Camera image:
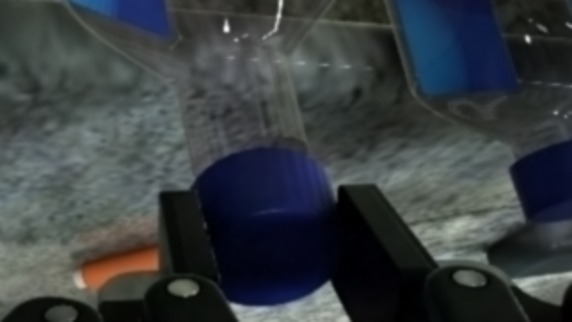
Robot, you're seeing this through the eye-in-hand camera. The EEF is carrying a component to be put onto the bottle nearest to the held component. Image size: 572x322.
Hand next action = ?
Tilt the component's rear end 28° away from the viewer, pivoting on its leading end. Shift the component 2.7 mm away from the viewer. Then guide it straight on.
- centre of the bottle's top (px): (249, 161)
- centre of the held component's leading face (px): (258, 203)
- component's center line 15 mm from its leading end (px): (269, 255)
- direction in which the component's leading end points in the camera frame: [-0.03, -0.70, 0.72]
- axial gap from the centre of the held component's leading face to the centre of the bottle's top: 10.6 mm
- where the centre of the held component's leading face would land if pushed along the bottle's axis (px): (248, 157)
